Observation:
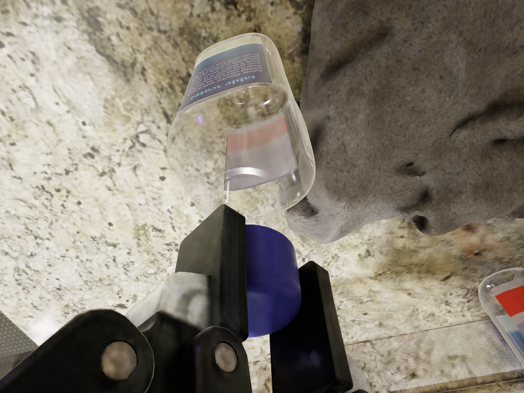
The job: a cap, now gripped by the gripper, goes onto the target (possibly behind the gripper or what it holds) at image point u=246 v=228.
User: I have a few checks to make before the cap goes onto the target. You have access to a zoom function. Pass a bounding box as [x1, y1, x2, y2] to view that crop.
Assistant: [160, 140, 350, 330]
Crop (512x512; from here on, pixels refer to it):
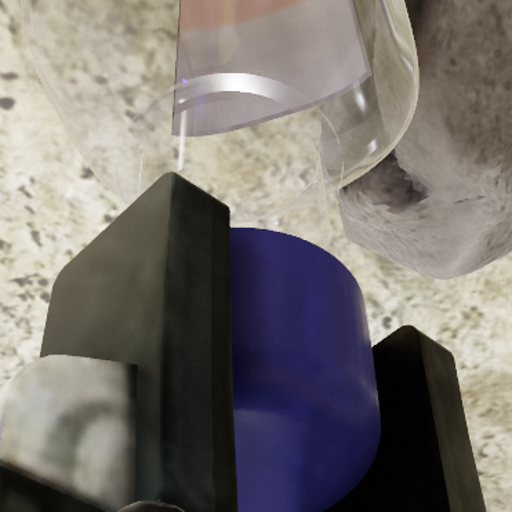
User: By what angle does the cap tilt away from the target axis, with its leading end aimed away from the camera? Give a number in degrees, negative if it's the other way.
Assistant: -5
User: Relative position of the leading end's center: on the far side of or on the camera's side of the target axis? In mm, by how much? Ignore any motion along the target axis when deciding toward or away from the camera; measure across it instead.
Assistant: 2 mm to the far side
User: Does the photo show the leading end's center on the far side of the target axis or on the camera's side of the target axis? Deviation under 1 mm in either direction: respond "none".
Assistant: far side
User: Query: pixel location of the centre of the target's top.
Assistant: [231, 239]
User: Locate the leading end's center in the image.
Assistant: [233, 320]
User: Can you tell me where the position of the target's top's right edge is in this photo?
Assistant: [331, 237]
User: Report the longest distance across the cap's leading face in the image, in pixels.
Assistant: 265
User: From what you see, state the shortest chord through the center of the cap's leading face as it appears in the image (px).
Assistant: 176
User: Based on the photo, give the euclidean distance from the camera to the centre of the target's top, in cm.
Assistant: 12.3 cm
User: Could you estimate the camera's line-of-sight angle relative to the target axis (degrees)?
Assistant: 40
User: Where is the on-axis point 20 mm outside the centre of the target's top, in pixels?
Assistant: [233, 355]
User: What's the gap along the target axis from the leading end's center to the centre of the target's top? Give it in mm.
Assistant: 13 mm
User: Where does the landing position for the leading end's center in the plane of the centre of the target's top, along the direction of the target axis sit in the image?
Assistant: [232, 250]
